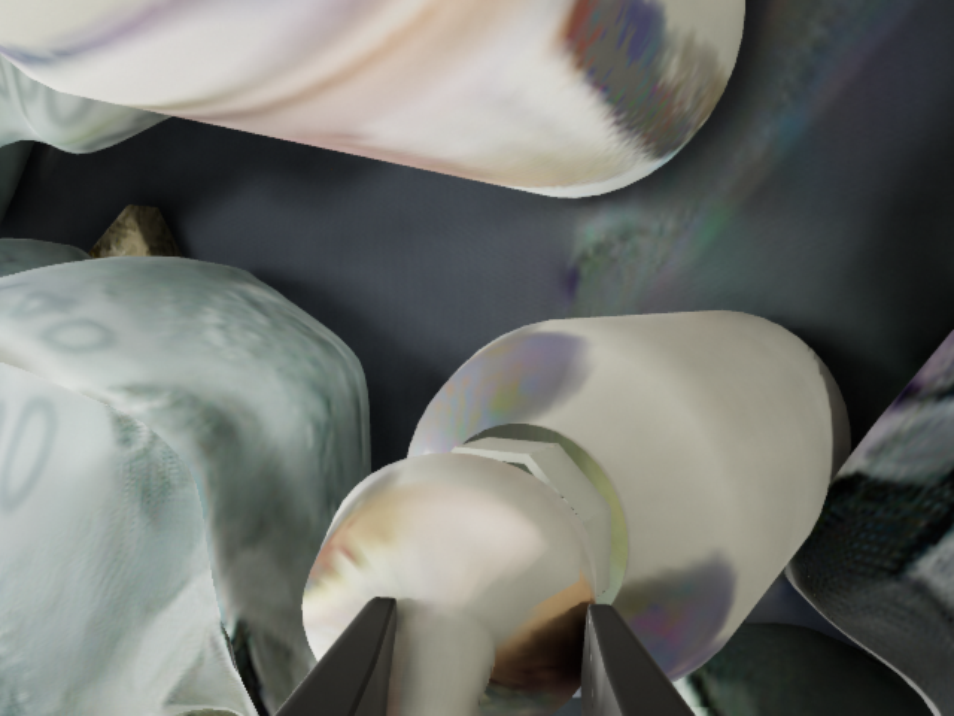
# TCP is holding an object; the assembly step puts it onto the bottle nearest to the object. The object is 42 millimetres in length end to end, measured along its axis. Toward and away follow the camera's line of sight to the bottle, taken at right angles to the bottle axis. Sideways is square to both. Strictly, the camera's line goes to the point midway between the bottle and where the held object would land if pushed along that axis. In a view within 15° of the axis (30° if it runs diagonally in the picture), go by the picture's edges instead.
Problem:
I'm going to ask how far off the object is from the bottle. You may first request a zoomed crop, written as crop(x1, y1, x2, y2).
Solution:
crop(220, 266, 670, 716)
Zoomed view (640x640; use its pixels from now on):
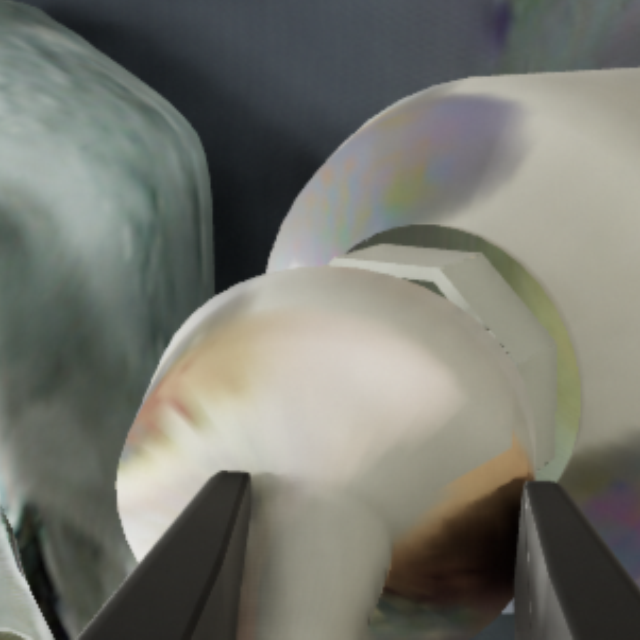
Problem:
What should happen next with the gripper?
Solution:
Tilt the object's back end 29.5° up in the image and 7.8° away from the camera, pivoting on its leading end. Then guide it straight on.
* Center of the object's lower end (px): (342, 425)
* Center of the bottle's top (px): (384, 404)
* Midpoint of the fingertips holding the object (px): (385, 530)
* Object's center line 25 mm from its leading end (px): (300, 625)
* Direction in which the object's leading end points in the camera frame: [0.12, -0.43, 0.90]
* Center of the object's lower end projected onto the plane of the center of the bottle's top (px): (385, 402)
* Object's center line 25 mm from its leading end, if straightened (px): (181, 509)
